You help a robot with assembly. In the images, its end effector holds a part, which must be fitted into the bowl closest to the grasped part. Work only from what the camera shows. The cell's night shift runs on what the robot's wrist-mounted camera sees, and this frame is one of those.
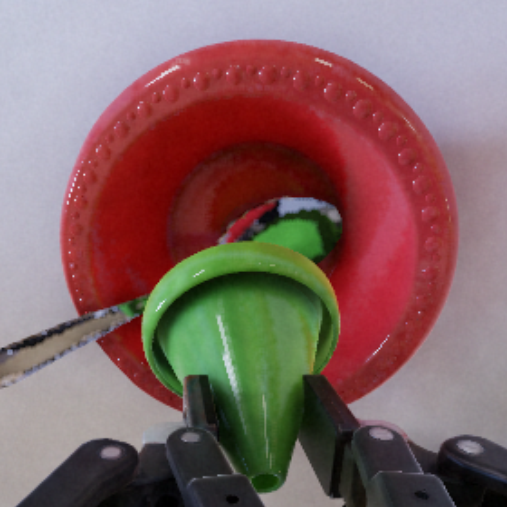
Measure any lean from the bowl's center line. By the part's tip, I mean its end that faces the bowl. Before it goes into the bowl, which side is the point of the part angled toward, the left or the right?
It's angled toward the left.
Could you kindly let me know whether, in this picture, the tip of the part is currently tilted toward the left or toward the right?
The tip is tilted toward the left.
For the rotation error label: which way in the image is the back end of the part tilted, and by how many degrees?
Right, 15°
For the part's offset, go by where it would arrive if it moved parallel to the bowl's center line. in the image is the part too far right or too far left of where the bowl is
too far right
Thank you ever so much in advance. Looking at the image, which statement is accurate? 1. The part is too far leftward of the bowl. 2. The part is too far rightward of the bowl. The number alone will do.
2
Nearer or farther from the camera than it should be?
farther
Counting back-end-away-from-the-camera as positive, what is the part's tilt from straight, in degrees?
10 degrees
